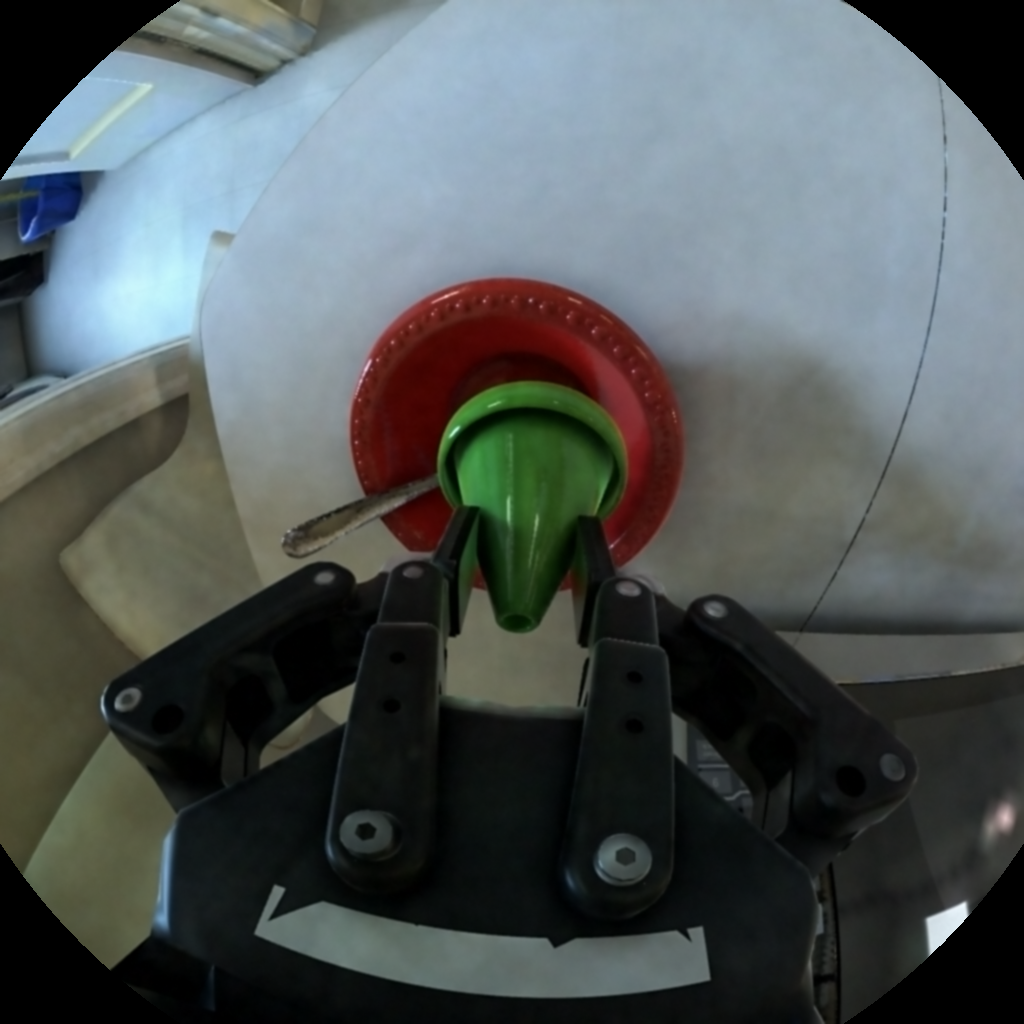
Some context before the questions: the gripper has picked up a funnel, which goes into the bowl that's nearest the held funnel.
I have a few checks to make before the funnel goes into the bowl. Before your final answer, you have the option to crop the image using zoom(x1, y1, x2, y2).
zoom(340, 70, 960, 690)
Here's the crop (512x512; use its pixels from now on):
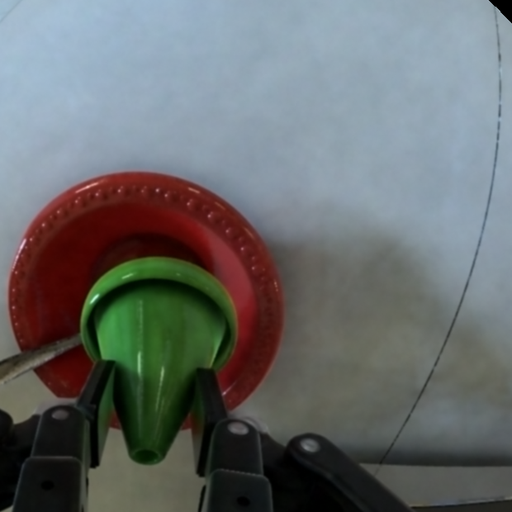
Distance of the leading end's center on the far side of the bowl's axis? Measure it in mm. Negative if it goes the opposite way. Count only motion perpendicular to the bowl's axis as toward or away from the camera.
-13
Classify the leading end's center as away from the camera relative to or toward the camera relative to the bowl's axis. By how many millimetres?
toward, 13 mm
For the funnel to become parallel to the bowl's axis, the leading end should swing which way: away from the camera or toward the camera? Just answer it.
away
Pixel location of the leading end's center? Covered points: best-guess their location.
x=159, y=324
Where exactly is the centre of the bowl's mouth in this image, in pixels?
x=134, y=328
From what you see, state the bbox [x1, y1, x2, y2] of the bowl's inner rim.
[17, 192, 267, 428]
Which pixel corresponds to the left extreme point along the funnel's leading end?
x=85, y=302
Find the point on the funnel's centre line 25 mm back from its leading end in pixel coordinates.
x=156, y=361
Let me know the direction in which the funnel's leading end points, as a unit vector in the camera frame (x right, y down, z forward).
[0.09, -0.70, 0.71]
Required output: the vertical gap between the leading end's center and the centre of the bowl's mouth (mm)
12 mm
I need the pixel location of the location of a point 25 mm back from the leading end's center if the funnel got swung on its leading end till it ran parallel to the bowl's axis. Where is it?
x=151, y=350
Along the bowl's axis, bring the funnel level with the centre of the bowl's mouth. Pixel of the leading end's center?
x=162, y=313
